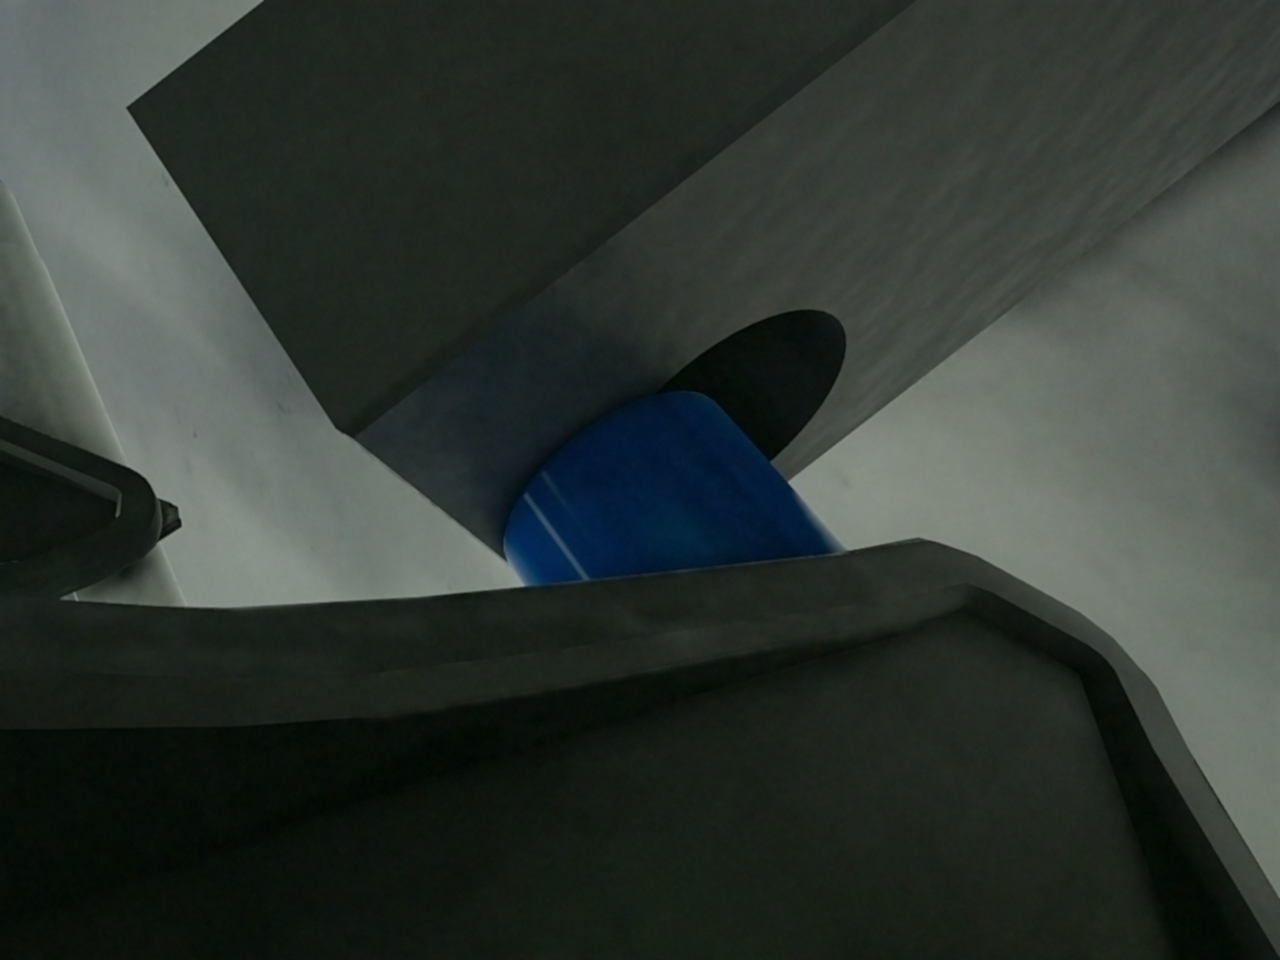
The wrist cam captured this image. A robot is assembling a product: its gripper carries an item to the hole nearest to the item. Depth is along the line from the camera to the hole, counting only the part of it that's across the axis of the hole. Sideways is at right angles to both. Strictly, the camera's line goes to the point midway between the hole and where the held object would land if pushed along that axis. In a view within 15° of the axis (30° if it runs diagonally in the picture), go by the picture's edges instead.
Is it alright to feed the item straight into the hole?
Not yet. Shift the item 6.9 mm right and 3.3 mm farther from the camera. Then slide it straight in.

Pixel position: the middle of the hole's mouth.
[726, 423]

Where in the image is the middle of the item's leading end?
[613, 483]

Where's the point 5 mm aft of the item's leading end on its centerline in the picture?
[664, 551]

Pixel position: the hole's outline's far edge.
[757, 472]

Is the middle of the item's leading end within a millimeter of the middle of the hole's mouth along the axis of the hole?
yes

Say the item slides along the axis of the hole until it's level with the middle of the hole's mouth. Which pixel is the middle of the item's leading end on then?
[611, 481]

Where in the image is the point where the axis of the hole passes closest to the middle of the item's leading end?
[727, 425]
